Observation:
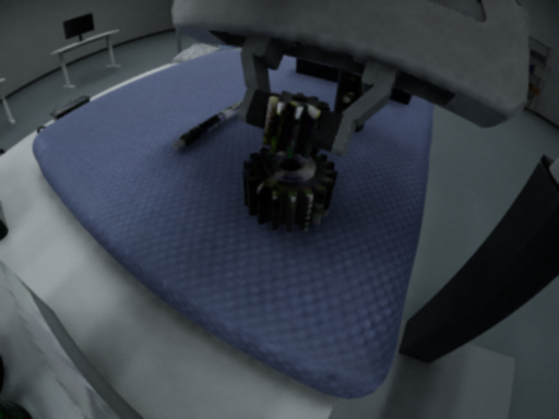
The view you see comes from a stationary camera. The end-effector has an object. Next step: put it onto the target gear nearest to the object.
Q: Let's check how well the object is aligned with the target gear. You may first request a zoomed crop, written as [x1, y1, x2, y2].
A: [220, 80, 360, 220]
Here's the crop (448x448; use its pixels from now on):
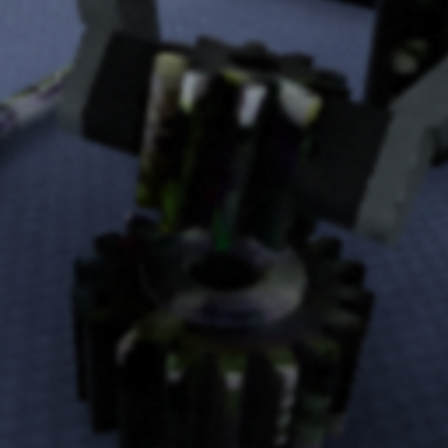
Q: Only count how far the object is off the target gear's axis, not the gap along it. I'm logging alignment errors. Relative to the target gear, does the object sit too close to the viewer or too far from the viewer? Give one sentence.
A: It sits too far from the viewer.
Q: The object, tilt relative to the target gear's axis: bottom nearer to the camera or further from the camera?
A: nearer
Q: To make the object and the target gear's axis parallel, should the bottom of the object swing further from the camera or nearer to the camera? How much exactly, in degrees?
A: further, 6 degrees
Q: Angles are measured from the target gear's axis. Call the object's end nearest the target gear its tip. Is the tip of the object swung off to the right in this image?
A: No.
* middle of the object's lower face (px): [226, 208]
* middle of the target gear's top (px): [224, 266]
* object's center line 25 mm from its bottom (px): [255, 63]
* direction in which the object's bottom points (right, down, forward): [-0.15, 0.76, 0.63]
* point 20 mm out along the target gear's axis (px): [233, 158]
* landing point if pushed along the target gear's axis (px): [222, 252]
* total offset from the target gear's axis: 4 mm
